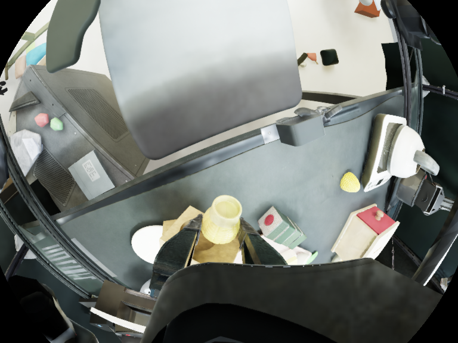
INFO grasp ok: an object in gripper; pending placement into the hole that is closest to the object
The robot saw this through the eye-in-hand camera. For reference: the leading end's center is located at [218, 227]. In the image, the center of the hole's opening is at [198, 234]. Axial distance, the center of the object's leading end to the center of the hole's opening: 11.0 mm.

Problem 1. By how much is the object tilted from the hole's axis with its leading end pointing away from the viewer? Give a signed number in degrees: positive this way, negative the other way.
9

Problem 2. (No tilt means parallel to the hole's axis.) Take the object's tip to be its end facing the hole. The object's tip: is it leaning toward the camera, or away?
away

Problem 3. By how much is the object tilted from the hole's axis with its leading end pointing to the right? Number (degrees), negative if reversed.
1

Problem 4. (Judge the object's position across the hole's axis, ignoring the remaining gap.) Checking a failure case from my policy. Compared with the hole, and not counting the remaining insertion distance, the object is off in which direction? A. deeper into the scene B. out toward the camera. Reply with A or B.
A

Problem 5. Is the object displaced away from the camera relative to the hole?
Yes
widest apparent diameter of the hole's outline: 39 px
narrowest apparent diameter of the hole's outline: 31 px
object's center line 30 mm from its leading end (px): [225, 212]
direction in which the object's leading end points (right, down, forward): [-0.23, 0.72, 0.66]
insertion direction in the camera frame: [-0.28, 0.80, 0.54]
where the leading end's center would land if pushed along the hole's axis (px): [216, 233]
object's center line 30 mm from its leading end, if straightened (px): [226, 208]
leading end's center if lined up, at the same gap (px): [200, 228]
